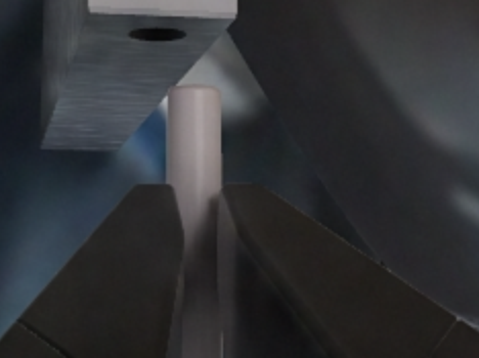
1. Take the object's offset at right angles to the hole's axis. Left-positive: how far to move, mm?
3.8 mm
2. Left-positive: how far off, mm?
-3.8 mm
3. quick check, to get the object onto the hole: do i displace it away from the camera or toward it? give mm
toward the camera, 2.2 mm
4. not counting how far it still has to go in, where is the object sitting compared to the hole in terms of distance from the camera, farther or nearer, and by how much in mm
farther, 2.2 mm
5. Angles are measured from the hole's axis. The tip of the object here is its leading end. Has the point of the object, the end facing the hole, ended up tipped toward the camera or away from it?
Toward the camera
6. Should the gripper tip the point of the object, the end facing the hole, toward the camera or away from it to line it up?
Away from it
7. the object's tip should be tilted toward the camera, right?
no
